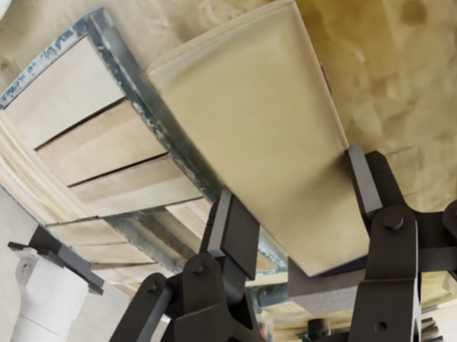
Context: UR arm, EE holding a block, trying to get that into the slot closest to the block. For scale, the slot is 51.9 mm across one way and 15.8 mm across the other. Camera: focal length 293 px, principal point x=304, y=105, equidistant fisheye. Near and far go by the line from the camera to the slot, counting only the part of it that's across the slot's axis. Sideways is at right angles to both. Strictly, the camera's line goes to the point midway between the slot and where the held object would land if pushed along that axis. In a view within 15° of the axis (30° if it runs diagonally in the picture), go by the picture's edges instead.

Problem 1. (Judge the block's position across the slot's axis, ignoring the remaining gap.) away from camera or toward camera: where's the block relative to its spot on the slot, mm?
away from camera, 2.5 mm
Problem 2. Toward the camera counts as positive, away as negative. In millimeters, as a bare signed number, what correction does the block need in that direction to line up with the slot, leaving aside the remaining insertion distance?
2.5
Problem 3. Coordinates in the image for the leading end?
x=343, y=255
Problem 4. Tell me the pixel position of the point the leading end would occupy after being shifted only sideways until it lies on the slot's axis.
x=344, y=259
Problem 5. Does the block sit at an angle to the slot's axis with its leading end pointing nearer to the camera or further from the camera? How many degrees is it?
0.7° further
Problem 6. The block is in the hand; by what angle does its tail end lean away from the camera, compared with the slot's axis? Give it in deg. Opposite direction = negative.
-0.7
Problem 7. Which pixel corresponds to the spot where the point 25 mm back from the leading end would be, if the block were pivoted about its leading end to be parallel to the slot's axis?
x=331, y=238
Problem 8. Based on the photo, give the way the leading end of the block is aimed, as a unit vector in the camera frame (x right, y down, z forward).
[0.33, 0.77, 0.54]
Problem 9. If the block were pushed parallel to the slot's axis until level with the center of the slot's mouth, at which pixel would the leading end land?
x=344, y=257
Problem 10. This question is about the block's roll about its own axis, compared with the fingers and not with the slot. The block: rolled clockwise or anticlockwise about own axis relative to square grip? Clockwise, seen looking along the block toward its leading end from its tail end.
anticlockwise
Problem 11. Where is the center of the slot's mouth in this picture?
x=346, y=260
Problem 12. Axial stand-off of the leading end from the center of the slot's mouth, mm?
3.1 mm
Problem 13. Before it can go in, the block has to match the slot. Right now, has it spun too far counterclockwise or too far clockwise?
counterclockwise
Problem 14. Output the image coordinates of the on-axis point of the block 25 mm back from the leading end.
x=332, y=238
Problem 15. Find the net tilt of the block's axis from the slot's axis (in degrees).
1.0
